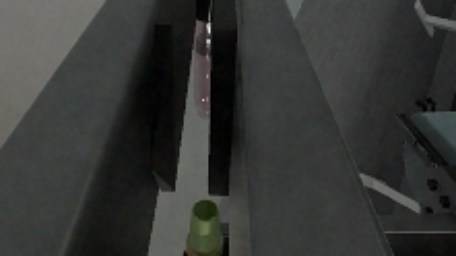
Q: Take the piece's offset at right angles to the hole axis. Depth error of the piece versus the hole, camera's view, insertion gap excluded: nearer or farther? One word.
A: nearer
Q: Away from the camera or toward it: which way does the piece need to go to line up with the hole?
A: away
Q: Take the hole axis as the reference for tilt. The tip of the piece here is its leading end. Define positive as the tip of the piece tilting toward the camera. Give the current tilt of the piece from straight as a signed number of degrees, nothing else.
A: -9
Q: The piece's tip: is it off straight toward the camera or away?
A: Away, by 9°.
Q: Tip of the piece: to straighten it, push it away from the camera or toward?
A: Toward
